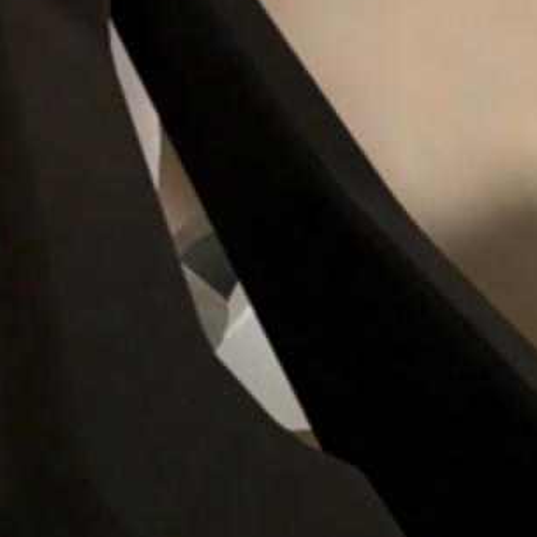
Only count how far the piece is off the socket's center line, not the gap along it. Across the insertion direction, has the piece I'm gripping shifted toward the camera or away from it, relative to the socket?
It has shifted toward the camera.

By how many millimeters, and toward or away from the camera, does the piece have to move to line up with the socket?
4.5 mm away from the camera.

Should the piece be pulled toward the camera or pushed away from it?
pushed

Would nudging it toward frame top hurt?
No

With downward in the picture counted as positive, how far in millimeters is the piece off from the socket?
+3.8 mm

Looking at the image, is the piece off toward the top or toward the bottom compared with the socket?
It's off toward the bottom of the image.
